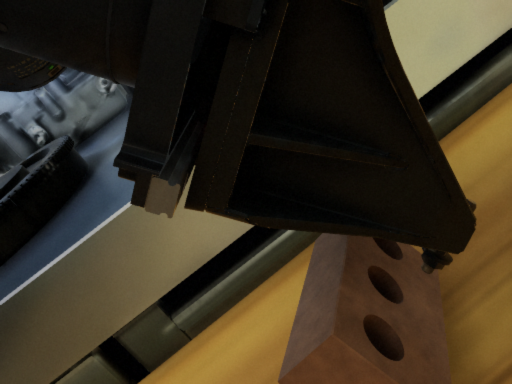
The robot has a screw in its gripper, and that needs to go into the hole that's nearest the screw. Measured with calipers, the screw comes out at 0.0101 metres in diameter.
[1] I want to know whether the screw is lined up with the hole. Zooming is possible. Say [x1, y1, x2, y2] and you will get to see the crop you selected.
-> [262, 134, 512, 384]
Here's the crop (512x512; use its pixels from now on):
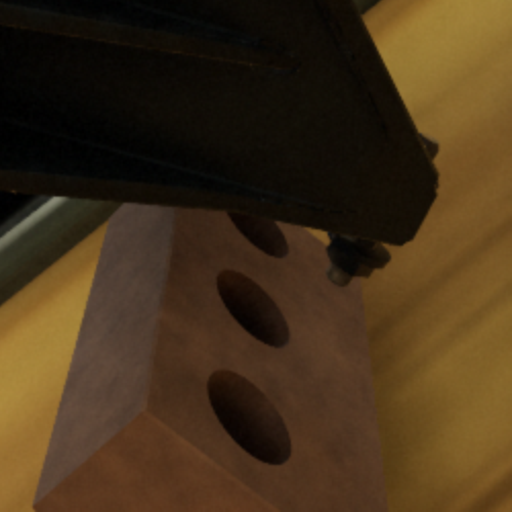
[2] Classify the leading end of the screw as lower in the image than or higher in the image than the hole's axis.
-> lower
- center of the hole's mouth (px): (253, 307)
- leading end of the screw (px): (335, 279)
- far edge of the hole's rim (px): (268, 295)
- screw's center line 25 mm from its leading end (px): (421, 151)
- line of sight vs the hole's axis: 64°
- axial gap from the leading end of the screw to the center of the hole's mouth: 14.2 mm
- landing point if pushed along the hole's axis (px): (274, 332)
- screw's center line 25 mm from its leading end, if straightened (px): (456, 177)
